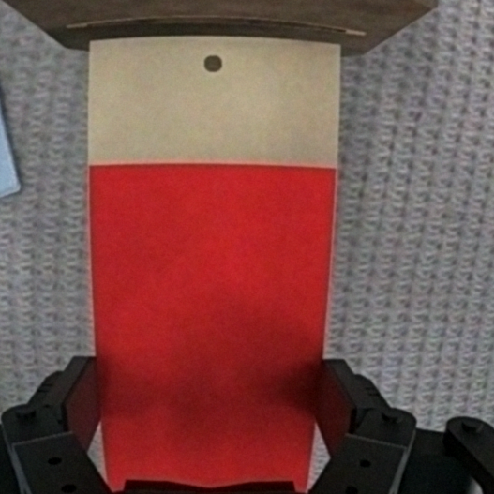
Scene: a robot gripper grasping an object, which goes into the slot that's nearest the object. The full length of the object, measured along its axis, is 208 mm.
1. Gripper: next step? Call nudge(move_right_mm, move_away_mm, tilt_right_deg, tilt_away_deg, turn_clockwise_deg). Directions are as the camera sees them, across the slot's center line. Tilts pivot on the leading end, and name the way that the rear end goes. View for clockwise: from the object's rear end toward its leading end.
nudge(0.1, 1.6, 0, 0, 0)
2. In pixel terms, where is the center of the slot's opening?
(216, 19)
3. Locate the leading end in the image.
(215, 35)
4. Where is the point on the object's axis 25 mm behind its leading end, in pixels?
(213, 122)
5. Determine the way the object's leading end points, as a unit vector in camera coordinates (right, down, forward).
[0.02, -0.95, -0.32]
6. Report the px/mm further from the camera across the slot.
1.0
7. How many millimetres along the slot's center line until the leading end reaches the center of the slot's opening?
5 mm
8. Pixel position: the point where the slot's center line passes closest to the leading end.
(215, 37)
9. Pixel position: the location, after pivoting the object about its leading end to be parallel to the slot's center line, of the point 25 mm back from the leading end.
(213, 122)
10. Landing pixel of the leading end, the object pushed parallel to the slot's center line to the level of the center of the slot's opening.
(216, 18)
